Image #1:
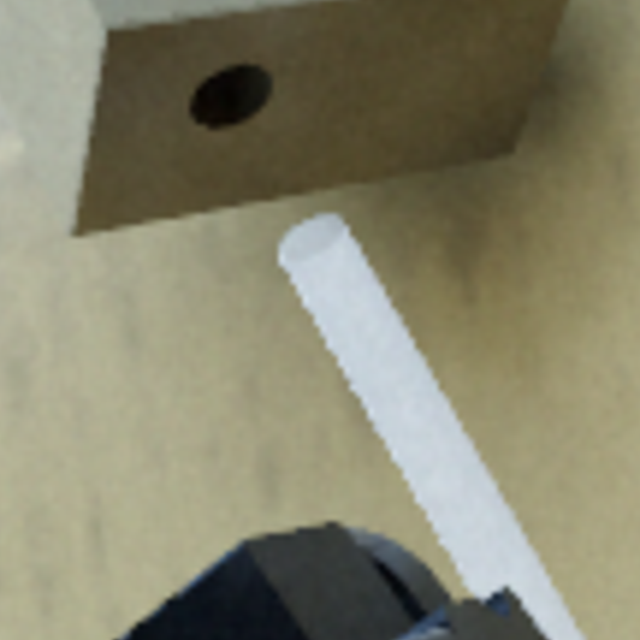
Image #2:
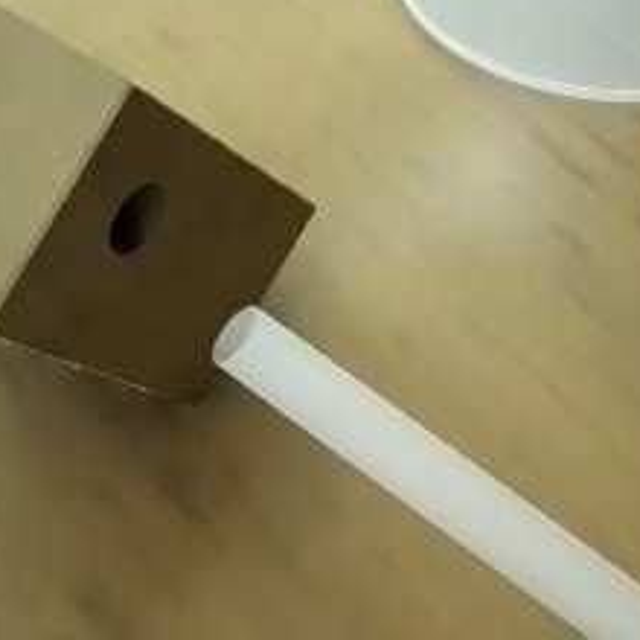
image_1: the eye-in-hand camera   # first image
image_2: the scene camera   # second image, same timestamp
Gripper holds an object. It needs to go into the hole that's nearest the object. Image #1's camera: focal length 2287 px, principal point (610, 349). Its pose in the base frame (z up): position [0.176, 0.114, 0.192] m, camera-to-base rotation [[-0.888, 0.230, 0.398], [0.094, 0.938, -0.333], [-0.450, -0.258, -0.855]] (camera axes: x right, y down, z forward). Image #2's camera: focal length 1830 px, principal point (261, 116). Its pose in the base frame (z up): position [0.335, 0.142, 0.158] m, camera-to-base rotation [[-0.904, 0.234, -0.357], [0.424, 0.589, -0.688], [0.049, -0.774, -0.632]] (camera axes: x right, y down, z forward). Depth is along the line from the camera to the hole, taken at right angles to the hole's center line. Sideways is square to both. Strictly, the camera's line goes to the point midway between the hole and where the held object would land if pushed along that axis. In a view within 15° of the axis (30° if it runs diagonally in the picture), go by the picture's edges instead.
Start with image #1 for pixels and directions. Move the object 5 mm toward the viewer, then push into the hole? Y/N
No. Swing the object's rear end 4 degrees toward the viewer, pivoting on its leading end. Then make that move, and guide it straight in.
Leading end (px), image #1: (310, 238)
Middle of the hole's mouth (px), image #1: (231, 96)
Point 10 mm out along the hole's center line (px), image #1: (275, 175)
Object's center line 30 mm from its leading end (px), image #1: (465, 507)
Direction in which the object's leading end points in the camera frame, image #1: [-0.49, -0.77, 0.40]
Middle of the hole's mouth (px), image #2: (137, 218)
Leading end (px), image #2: (235, 334)
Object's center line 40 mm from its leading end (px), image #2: (585, 589)
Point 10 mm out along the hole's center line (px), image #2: (215, 267)
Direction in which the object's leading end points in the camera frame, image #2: [-0.76, -0.50, 0.43]
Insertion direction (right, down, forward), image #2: [-0.77, -0.43, 0.47]
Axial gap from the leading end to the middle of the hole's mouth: 14 mm
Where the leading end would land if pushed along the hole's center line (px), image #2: (125, 264)
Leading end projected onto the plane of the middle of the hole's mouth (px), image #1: (249, 127)
